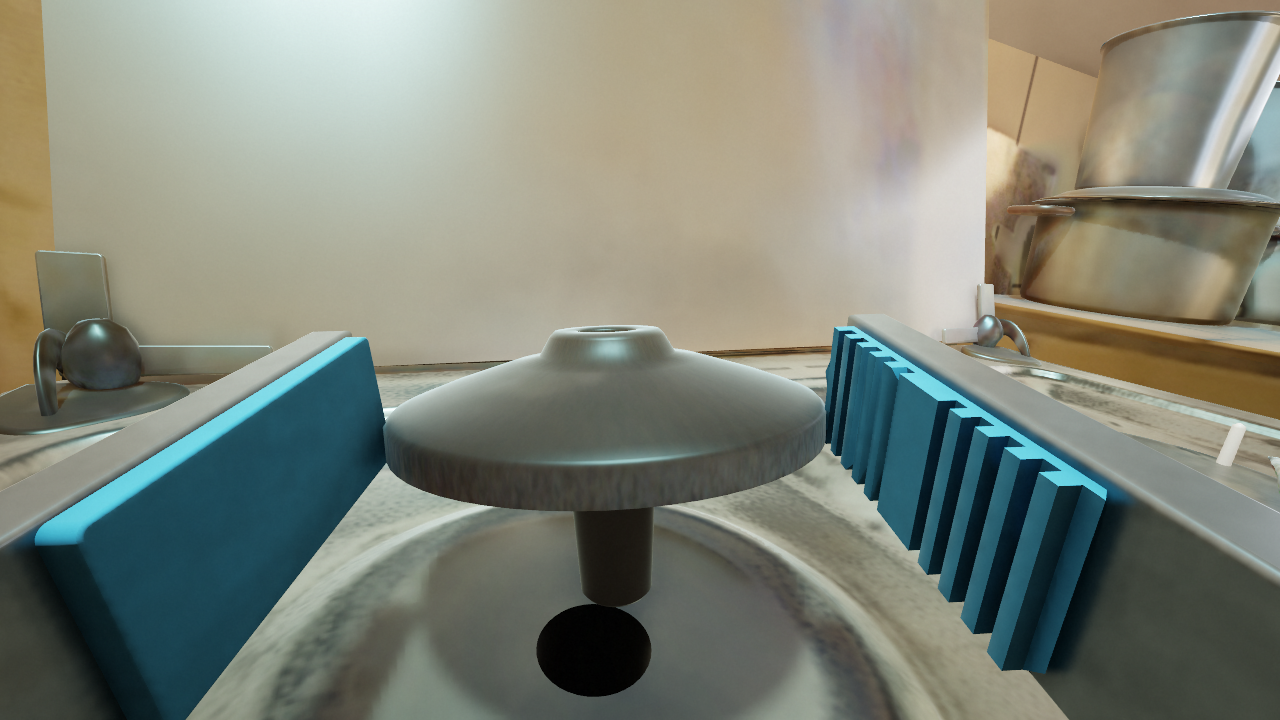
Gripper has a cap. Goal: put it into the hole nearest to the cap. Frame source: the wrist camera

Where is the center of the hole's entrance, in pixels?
(594, 645)
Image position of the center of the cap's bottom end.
(616, 587)
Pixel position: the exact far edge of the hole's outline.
(599, 604)
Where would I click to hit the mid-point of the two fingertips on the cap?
(606, 389)
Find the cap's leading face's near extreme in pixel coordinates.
(614, 609)
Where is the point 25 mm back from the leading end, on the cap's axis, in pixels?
(612, 472)
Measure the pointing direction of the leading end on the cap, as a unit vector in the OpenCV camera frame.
[0.03, 0.99, 0.15]
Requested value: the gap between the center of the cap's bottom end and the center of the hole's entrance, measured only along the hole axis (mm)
3.1
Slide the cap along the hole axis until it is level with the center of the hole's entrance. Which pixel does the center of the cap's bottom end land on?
(615, 600)
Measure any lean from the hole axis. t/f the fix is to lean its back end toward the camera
true
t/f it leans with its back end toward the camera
false
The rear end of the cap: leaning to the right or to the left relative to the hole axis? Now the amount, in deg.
7 degrees left
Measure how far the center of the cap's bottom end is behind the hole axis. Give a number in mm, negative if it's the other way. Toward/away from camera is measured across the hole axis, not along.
+12.2
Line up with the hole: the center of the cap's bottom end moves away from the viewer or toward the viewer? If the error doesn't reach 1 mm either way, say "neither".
Toward
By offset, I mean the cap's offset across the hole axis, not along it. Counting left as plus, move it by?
3.4 mm
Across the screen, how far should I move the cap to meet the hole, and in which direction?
3.4 mm to the left
